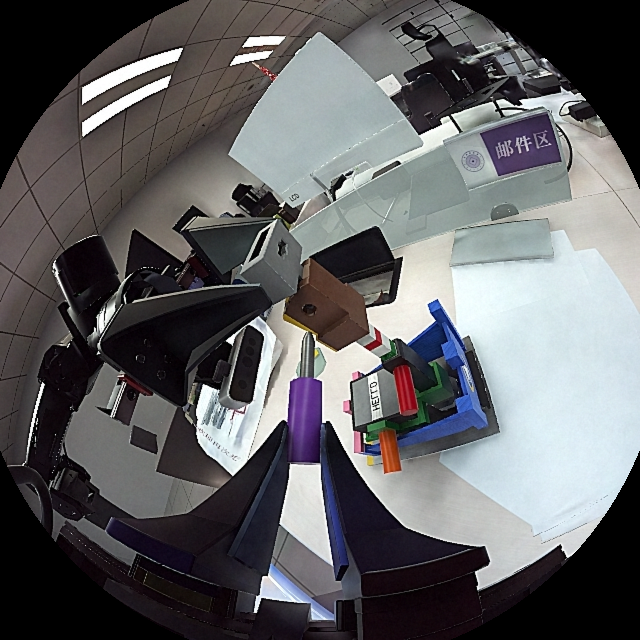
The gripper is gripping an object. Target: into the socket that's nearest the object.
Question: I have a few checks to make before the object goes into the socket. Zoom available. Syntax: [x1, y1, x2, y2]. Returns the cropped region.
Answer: [240, 280, 360, 400]
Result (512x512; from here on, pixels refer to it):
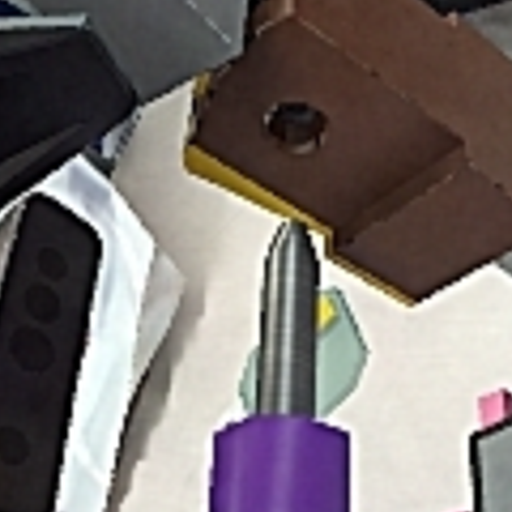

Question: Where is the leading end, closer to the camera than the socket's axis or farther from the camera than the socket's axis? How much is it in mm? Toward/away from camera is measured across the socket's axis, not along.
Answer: Farther, 6.7 mm

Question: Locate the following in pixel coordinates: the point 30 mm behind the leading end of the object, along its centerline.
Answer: (284, 442)

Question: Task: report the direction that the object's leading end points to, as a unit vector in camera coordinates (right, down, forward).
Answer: [0.01, -0.78, 0.63]

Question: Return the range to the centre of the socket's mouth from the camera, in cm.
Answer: 13.2 cm

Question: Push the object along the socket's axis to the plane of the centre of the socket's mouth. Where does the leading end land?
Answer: (296, 162)

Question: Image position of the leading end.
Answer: (293, 225)

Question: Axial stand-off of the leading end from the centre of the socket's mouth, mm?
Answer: 10.9 mm

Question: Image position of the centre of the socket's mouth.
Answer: (295, 127)

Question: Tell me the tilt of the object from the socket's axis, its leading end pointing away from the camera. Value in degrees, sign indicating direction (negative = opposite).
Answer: -4

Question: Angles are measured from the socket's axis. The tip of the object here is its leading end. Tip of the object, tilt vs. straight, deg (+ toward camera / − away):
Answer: 4°
